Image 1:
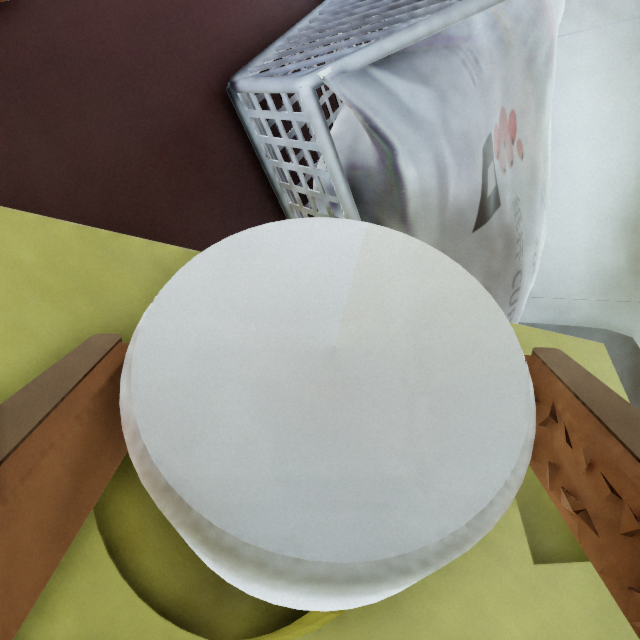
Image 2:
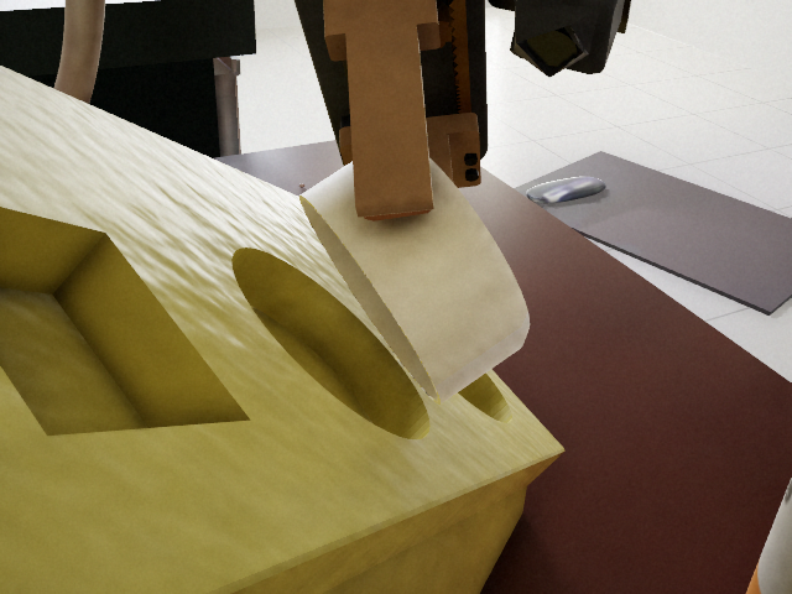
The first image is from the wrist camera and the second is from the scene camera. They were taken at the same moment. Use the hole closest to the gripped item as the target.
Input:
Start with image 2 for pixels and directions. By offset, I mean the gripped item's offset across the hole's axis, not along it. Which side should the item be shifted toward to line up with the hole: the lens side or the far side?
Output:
the far side
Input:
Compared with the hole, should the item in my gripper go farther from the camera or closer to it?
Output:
It should go farther from the camera.
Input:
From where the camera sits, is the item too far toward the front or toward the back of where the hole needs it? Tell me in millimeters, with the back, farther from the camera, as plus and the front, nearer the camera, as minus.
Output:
-5.1 mm
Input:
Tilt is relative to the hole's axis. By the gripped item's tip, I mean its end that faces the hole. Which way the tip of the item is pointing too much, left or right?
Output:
It points too much to the left.
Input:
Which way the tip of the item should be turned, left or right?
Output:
It should be turned to the right.
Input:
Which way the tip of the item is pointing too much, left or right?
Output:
It points too much to the left.
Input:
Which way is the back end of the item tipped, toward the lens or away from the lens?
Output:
Away from the lens
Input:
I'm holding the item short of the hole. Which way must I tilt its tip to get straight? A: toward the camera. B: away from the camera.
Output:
B
